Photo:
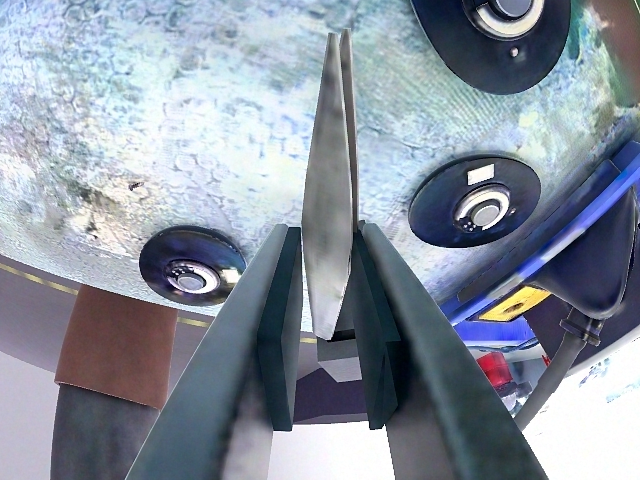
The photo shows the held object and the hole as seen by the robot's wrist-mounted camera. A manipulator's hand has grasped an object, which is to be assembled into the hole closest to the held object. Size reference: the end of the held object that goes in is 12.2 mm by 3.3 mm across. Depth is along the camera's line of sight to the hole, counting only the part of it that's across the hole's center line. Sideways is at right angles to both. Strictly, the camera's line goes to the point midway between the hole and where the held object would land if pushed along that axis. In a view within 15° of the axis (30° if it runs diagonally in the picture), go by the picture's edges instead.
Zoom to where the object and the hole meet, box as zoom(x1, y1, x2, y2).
zoom(230, 270, 370, 410)
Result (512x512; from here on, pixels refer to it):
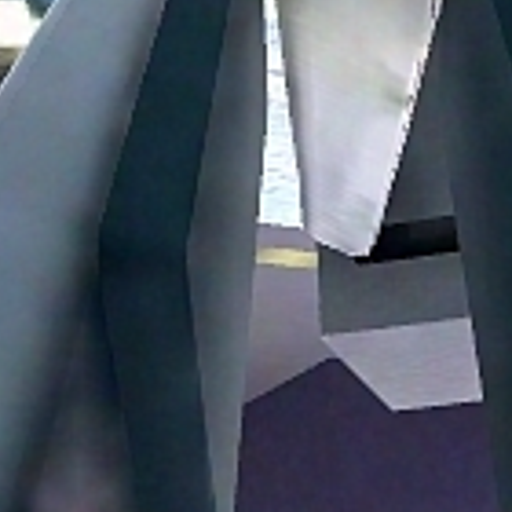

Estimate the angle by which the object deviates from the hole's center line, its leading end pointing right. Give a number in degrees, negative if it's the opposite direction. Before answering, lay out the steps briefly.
Leading end at [337, 240]
50 mm back along its center line: [350, 41]
If it were straight, that would be at [206, 46]
The difference has a component of 126.3 px right
At about 11.58 px/mm, that's 126.3 / 11.58 = 10.9 mm
Its rear end leans asin(10.9 / 50) = 13° that way, so its leading end points left
Answer: -13

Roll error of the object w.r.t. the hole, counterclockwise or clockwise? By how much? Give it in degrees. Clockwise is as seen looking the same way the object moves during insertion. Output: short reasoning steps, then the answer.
Across its leading end, its midline runs from [311, 227] to [364, 252]
Matched to the hole, that would run from [308, 241] to [367, 238]
So it's rolled about 29° clockwise
Answer: clockwise, 29 deg

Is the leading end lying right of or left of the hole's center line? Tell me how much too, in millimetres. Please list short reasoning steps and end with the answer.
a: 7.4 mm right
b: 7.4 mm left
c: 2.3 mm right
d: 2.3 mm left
Leading end at [337, 240], hole at [406, 240]
Gap along the axis ≈ 2.6 mm
Pushed straight in, it lands at [342, 246]
Its miss has a component of 58.5 px left
Scale that way ≈ 7.86 px/mm
Offset = 58.5 / 7.86 = 7.4 mm
Answer: b

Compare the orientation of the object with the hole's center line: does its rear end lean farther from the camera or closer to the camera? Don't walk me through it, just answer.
closer

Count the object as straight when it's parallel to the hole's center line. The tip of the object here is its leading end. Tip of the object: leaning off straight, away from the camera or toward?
Away
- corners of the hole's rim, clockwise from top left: [352, 229], [459, 213], [463, 250], [354, 266]
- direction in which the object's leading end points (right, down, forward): [-0.02, 0.62, 0.78]
